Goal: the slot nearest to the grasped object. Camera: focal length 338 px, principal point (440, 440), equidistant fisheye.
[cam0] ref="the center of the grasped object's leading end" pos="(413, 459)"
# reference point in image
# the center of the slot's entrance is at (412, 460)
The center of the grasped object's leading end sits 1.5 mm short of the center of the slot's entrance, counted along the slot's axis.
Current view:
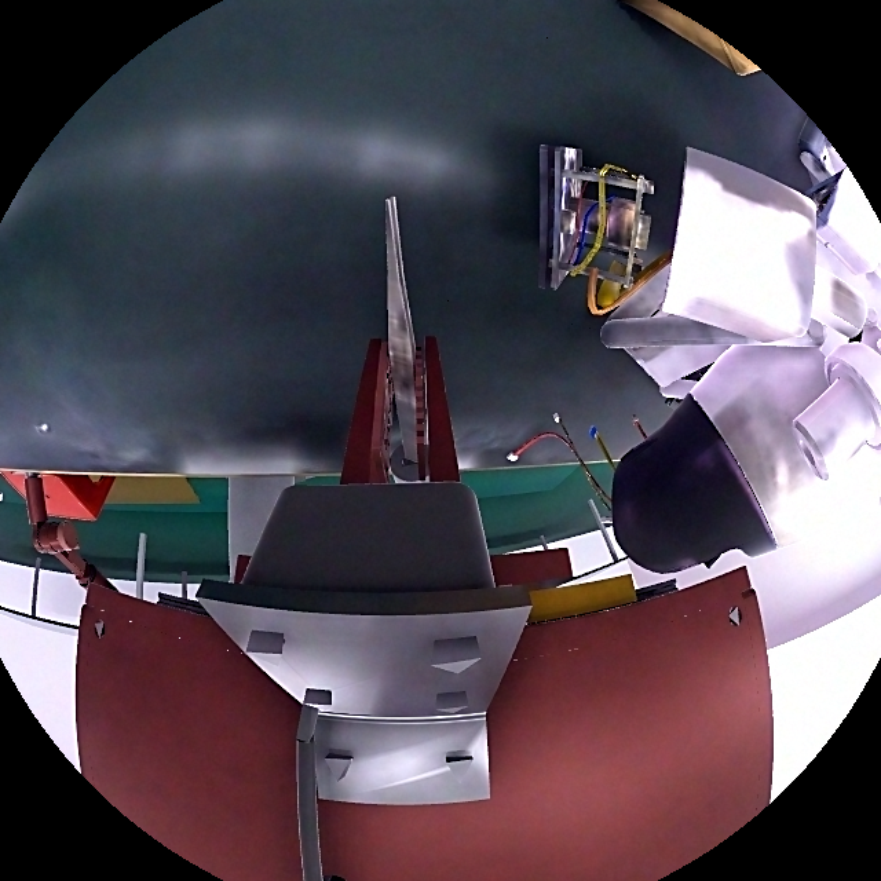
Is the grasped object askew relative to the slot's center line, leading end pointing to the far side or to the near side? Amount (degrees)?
far side, 3°
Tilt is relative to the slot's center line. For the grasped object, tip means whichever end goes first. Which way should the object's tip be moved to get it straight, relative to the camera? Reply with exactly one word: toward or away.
toward
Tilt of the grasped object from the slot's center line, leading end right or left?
left
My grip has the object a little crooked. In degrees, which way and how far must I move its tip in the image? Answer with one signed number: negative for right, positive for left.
-4°
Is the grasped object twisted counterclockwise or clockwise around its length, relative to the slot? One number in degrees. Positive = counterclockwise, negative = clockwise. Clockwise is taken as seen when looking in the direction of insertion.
-34
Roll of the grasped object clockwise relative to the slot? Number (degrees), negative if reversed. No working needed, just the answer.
34
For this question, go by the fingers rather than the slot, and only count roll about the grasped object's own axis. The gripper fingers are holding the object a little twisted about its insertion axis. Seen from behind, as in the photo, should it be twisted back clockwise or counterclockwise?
Counterclockwise
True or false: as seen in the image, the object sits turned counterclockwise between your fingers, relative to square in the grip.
False
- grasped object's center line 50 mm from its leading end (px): (407, 397)
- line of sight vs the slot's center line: 31°
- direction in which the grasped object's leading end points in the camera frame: [-0.03, 0.51, 0.86]
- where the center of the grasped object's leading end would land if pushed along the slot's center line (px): (413, 460)
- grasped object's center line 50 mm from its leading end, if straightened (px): (398, 393)
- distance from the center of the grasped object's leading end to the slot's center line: 0.6 mm
